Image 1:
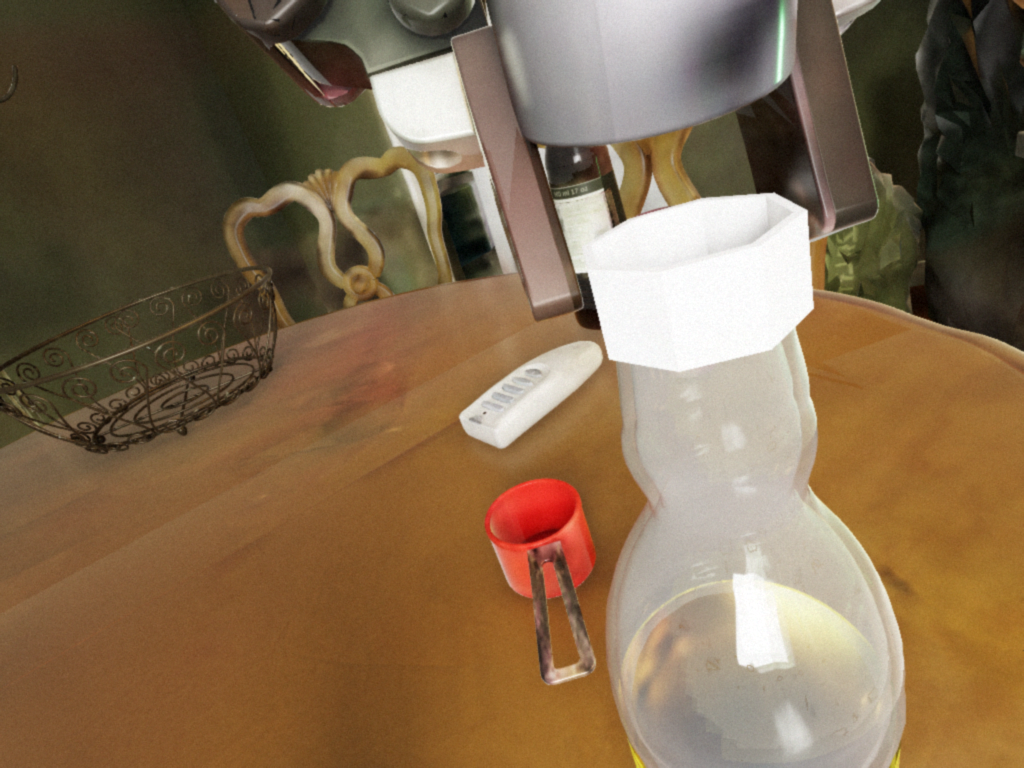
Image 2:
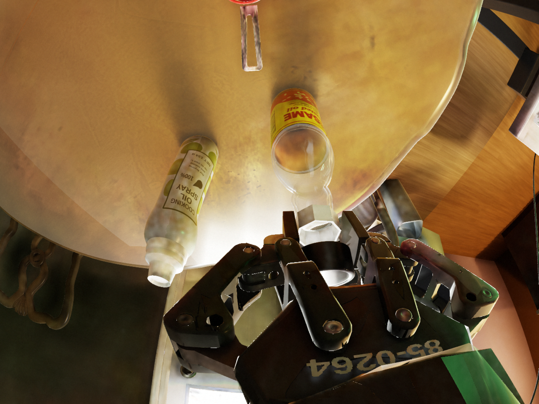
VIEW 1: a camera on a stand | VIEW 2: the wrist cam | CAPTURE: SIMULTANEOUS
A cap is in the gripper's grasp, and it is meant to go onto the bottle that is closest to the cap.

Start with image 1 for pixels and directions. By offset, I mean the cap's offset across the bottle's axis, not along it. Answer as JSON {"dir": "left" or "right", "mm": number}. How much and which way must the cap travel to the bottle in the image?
{"dir": "right", "mm": 1.8}

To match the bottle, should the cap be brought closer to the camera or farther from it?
Closer

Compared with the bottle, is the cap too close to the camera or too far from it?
Too far

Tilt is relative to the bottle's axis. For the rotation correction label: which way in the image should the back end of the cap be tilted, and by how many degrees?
Left, 3.5°

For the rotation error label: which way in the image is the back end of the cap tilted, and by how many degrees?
Right, 3.5°

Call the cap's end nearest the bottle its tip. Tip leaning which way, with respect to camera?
Away from the camera.

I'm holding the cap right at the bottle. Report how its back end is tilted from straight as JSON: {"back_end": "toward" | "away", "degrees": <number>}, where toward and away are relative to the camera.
{"back_end": "toward", "degrees": 8.9}

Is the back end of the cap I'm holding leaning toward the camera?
Yes.
